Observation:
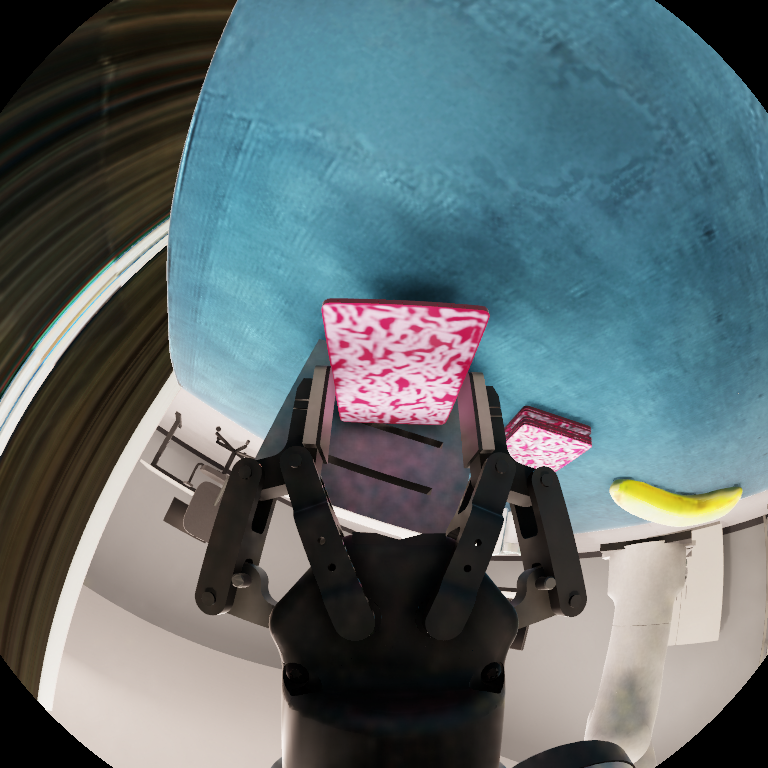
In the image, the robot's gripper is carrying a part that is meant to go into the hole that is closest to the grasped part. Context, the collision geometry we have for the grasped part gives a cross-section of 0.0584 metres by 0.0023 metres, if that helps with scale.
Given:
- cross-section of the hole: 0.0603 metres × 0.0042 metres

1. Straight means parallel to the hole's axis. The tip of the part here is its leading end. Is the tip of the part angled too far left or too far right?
Too far right
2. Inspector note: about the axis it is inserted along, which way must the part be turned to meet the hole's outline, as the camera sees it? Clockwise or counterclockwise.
clockwise
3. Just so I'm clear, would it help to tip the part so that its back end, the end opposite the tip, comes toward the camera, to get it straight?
No
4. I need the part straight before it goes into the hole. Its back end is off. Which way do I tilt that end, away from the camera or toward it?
Away from the camera.
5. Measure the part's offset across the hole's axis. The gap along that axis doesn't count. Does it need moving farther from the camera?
No.
